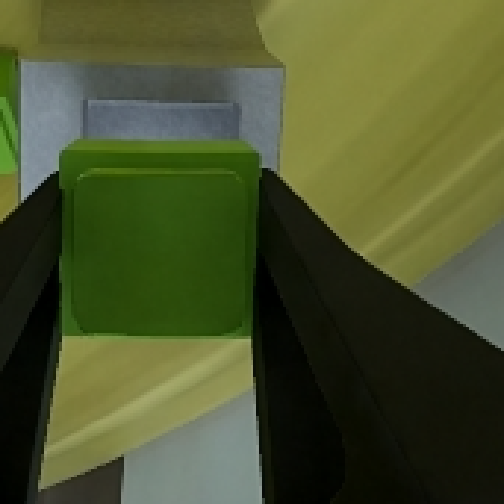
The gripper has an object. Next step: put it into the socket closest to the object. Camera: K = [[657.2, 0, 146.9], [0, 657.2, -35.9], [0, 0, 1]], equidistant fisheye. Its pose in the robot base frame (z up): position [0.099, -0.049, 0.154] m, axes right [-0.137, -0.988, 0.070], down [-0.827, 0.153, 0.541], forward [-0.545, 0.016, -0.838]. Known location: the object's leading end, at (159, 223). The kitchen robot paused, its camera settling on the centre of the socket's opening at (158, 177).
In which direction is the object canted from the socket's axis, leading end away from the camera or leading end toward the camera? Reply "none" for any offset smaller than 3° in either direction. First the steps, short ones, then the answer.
If it were straight, the object would be seen about 23° from end-on
It's seen about 13° from end-on
Its rear end leans 23 - 13 = 10° toward the camera, so its leading end points away from the camera
Final answer: Away
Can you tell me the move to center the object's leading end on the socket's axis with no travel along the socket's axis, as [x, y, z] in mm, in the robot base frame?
[1.6, -0.3, -1.1]
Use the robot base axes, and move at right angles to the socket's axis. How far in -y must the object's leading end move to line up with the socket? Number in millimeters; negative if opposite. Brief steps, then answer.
Move right ≈ 0.0 mm, along [-0.12, -0.99, 0.08]
Move away from the camera ≈ -2.0 mm, along [-0.83, 0.14, 0.54]
y: 0.0 × -0.99 + -2.0 × 0.14 = -0.3 mm
Final answer: 0.3
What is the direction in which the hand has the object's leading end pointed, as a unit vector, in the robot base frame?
[-0.68, 0.02, -0.74]
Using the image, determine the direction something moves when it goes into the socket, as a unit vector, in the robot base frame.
[-0.54, 0.00, -0.84]
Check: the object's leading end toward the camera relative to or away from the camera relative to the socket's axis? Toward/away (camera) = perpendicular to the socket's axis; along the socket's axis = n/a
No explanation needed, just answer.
Away
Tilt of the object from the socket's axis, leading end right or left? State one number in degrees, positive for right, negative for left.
0
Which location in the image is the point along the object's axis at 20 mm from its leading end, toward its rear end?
(159, 251)
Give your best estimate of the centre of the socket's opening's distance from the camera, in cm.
14.4 cm
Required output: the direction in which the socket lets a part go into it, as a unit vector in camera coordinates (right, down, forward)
[0.02, -0.01, 1.00]
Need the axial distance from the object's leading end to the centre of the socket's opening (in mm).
21.1 mm
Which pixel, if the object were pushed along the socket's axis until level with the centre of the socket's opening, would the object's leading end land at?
(158, 186)
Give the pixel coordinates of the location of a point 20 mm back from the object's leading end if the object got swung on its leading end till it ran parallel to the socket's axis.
(159, 271)
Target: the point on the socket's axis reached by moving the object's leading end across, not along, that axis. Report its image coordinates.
(159, 213)
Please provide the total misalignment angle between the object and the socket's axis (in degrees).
10°
